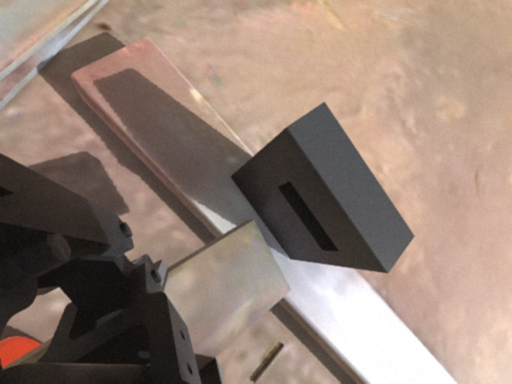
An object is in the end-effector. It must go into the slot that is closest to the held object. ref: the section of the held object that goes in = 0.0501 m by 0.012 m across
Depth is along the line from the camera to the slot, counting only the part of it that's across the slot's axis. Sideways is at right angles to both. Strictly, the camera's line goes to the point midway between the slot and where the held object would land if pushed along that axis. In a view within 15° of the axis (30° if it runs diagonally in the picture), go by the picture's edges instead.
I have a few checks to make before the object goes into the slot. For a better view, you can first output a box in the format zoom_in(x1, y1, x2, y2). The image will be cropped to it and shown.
zoom_in(110, 120, 360, 370)
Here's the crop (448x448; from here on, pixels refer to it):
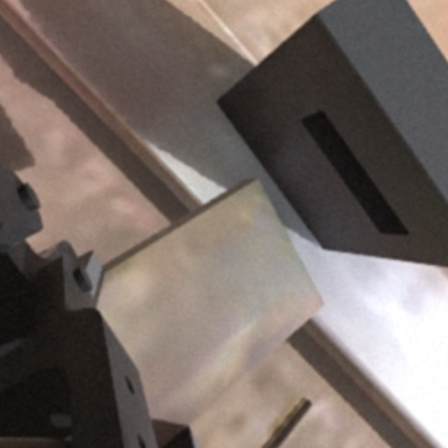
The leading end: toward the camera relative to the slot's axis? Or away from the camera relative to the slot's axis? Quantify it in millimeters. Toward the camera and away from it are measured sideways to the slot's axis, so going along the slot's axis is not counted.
Away, 6.6 mm
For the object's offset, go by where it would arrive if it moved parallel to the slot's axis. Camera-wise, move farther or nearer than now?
Nearer
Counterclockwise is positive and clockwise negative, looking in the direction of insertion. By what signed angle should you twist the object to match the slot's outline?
+3°
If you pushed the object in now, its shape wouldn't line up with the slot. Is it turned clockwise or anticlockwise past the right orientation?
It's turned clockwise past it.
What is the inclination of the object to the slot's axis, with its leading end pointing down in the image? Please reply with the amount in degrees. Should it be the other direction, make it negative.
6
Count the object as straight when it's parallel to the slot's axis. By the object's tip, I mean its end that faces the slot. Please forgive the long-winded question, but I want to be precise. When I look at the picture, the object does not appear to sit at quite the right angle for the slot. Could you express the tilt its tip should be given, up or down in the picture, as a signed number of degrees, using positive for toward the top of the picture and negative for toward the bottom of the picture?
+6°
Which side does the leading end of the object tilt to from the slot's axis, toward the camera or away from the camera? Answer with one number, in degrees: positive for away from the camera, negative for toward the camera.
6
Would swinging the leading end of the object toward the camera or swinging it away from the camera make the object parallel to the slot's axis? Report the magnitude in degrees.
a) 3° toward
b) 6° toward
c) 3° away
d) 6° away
b
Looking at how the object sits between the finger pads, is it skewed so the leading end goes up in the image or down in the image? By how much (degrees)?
Up, 1°
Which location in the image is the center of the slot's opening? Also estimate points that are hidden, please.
(353, 175)
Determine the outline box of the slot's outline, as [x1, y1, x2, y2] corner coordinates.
[299, 109, 410, 235]
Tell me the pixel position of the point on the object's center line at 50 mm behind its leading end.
(158, 334)
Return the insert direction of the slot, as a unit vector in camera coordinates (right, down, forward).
[0.72, -0.56, 0.41]
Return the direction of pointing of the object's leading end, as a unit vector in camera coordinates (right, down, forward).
[0.77, -0.43, 0.47]
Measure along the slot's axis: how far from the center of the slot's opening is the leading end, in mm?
34.7 mm
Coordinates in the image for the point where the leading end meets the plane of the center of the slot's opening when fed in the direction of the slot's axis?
(346, 181)
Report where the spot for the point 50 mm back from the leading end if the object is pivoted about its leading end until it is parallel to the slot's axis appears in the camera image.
(168, 350)
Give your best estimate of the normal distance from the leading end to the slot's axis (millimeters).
6.6 mm
